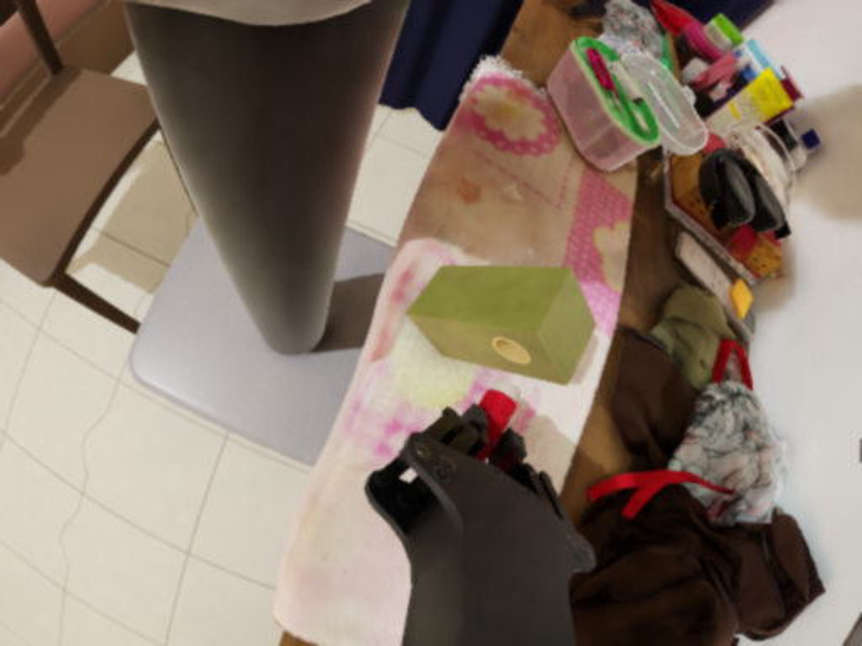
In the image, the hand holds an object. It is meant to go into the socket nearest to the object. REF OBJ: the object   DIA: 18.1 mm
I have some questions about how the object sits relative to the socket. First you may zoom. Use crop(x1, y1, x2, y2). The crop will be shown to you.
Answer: crop(430, 270, 600, 440)
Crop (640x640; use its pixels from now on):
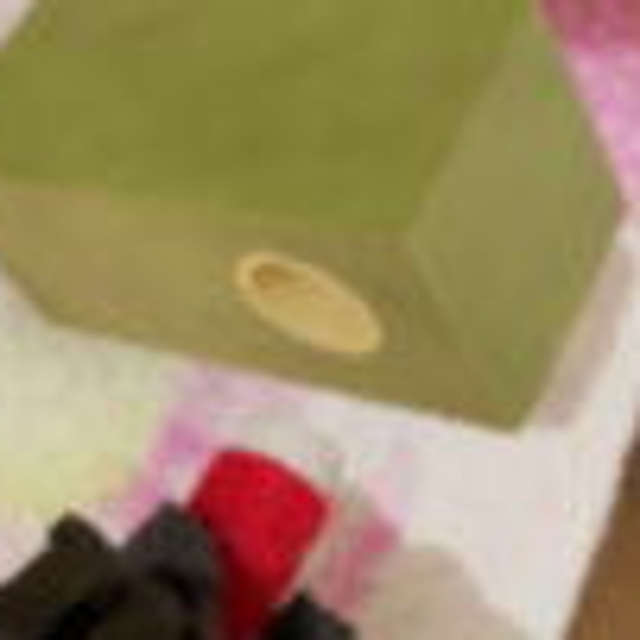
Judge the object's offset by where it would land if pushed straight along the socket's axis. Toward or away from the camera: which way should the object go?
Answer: Toward the camera
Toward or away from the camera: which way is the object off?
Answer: Away from the camera
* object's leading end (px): (298, 438)
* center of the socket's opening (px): (308, 305)
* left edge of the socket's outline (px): (250, 271)
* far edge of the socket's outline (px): (296, 328)
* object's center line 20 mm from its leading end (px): (227, 559)
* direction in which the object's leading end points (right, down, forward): [0.53, -0.76, 0.36]
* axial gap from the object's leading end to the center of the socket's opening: 16.2 mm
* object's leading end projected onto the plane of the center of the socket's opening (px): (352, 346)
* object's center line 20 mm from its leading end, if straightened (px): (226, 558)
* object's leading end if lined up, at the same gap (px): (252, 398)
